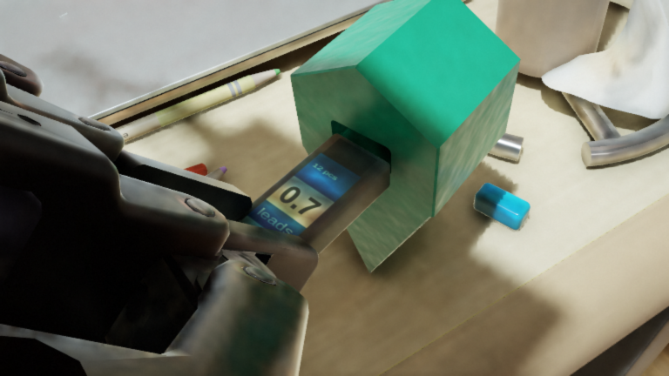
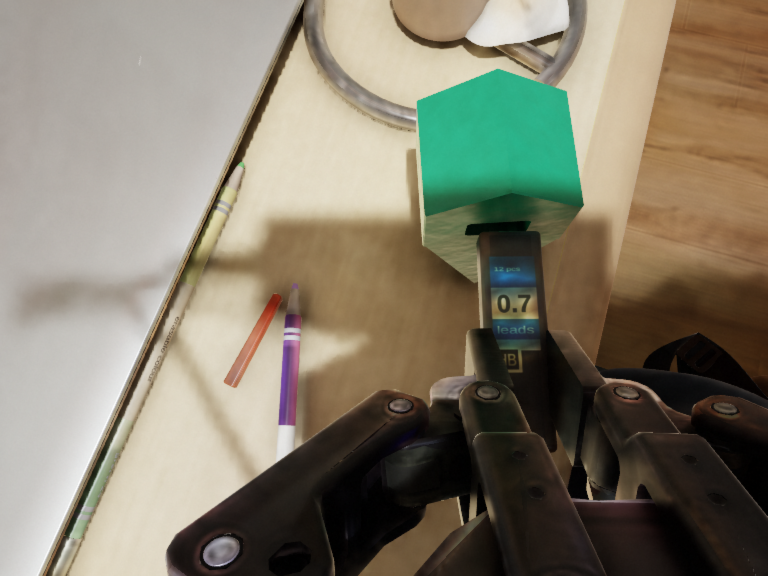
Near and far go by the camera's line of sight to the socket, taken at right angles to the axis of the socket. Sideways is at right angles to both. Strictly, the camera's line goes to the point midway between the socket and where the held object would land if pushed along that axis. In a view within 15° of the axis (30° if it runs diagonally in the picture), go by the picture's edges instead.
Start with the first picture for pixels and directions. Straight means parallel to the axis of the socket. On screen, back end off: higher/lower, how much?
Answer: Higher, 3°

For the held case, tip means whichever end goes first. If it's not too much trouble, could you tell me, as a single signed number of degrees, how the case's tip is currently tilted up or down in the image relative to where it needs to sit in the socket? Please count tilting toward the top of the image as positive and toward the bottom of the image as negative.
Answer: -3°

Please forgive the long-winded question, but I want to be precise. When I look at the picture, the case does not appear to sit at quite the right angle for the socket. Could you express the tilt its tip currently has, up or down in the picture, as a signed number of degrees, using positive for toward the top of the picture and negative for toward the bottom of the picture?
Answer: -3°

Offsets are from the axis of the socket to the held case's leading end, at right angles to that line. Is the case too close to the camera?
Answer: Yes.

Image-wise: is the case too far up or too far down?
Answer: Too far down

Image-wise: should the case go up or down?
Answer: Up

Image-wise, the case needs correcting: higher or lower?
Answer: Higher
